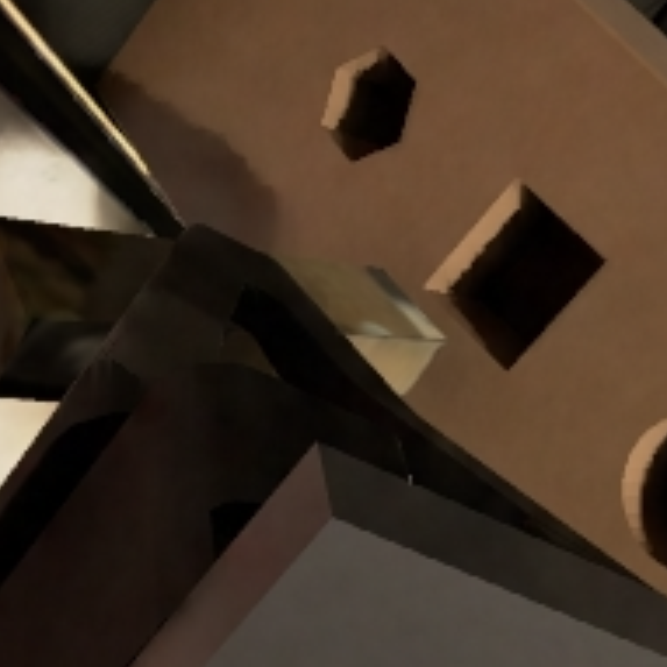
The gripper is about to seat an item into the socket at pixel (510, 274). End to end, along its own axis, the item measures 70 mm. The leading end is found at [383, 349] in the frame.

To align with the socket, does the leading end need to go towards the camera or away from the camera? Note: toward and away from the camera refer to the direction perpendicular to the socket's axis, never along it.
towards
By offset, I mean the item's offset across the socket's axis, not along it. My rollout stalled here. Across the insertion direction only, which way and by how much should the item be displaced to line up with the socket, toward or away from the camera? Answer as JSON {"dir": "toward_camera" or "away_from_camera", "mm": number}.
{"dir": "toward_camera", "mm": 12.1}
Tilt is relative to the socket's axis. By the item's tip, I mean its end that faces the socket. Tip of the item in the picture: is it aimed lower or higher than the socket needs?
higher
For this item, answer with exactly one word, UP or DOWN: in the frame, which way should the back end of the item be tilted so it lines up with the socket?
UP
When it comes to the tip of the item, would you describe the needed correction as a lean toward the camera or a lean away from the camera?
Away
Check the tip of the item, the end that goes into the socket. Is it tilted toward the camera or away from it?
Toward the camera
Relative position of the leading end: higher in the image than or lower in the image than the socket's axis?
lower
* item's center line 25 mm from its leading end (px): [262, 337]
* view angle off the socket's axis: 34 deg
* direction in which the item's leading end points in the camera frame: [0.70, 0.18, 0.69]
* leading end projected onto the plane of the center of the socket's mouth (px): [426, 357]
